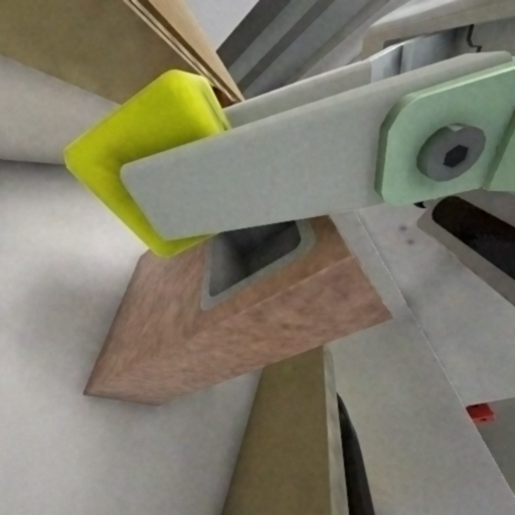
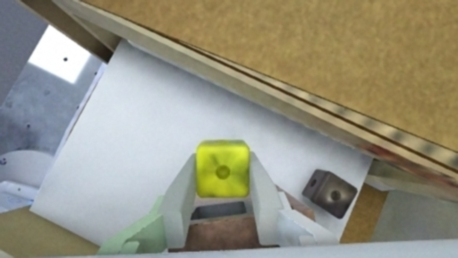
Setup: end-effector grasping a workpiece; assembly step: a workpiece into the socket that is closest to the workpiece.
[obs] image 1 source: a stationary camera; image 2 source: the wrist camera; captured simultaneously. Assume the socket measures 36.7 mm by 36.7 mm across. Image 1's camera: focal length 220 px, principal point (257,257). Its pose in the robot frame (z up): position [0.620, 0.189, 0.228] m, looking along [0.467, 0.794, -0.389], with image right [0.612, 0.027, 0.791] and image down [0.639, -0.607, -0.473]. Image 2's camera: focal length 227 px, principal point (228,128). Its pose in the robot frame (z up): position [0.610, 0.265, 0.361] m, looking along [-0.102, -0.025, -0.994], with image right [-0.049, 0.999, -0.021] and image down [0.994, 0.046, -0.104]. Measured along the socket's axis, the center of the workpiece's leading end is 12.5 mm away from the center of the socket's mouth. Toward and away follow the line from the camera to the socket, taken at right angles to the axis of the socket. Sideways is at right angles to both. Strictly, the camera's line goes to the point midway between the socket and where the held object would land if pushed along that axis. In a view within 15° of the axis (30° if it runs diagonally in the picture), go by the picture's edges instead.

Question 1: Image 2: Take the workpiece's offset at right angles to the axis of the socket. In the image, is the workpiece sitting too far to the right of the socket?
Yes
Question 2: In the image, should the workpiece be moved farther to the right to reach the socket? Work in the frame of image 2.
No
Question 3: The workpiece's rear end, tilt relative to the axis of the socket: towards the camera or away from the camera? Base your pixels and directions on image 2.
towards
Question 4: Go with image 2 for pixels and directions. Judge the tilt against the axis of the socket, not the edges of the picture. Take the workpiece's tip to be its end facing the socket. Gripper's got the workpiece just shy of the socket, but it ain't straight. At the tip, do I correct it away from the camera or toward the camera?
Toward
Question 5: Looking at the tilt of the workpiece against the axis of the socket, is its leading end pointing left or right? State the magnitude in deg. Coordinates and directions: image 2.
left, 6 deg
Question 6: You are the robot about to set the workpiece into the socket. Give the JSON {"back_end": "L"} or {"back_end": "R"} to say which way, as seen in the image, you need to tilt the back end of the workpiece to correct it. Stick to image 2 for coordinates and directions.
{"back_end": "L"}
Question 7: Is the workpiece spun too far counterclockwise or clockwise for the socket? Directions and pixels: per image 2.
Counterclockwise
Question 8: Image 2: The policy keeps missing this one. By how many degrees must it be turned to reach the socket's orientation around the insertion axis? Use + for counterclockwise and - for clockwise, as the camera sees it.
-2°
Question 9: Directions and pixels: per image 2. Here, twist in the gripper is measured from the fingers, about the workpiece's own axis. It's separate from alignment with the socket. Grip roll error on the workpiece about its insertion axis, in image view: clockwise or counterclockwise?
counterclockwise
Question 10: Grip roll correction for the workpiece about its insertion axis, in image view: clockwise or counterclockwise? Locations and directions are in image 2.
clockwise
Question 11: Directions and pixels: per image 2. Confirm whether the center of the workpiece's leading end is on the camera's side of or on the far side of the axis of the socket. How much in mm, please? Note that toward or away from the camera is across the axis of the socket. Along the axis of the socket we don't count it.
far side, 4 mm
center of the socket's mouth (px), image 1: (247,236)
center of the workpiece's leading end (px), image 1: (214,214)
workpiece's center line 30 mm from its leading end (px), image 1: (152,126)
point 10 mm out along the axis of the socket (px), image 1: (228,219)
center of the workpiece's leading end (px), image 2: (222,189)
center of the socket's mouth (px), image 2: (219,209)
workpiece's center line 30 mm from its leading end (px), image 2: (223,148)
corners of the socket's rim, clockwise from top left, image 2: (196,206), (243,201), (247,213), (188,220)
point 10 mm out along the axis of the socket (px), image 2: (217,195)
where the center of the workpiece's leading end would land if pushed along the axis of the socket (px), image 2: (224,207)
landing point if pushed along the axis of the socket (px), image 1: (238,235)
